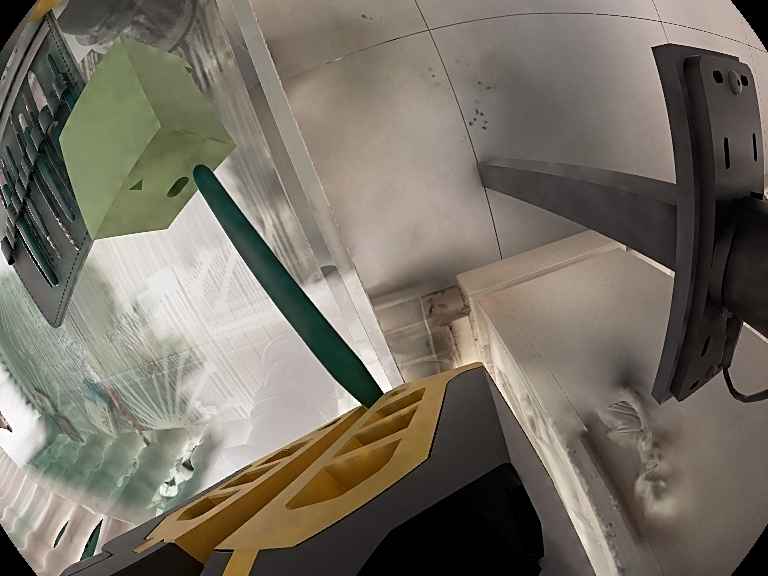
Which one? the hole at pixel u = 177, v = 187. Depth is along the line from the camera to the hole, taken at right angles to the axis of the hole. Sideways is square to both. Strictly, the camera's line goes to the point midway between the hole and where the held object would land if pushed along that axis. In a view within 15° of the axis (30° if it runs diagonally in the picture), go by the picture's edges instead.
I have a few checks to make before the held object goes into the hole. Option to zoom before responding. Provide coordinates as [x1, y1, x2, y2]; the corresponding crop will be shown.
[80, 80, 290, 290]
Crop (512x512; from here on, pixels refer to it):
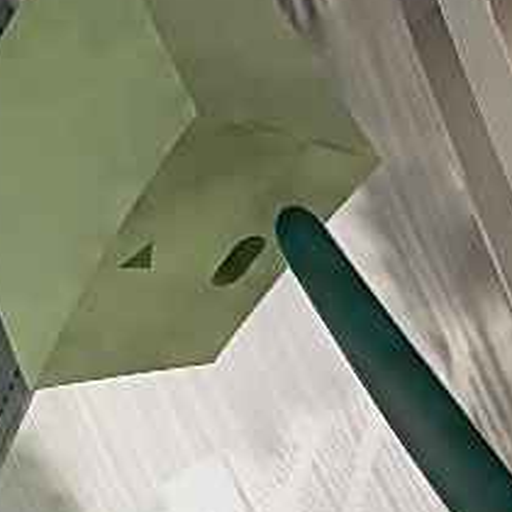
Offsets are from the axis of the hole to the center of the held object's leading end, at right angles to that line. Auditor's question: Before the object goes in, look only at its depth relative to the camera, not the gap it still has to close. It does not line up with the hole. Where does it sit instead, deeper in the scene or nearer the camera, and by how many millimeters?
Nearer the camera, 6.5 mm
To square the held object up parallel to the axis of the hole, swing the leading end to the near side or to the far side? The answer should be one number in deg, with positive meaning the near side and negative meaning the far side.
-3
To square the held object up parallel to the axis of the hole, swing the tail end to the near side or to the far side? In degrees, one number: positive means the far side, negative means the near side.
-3
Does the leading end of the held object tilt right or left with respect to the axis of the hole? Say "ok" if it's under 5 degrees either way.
ok
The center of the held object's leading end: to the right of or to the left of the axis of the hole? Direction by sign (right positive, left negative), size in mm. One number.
6.9
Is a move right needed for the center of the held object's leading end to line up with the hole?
no
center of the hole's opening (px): (238, 261)
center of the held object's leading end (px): (285, 212)
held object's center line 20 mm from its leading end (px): (386, 363)
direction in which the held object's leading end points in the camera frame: [-0.59, -0.79, -0.17]
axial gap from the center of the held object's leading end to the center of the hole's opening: 2.2 mm
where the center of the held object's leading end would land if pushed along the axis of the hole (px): (276, 198)
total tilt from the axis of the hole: 3 degrees
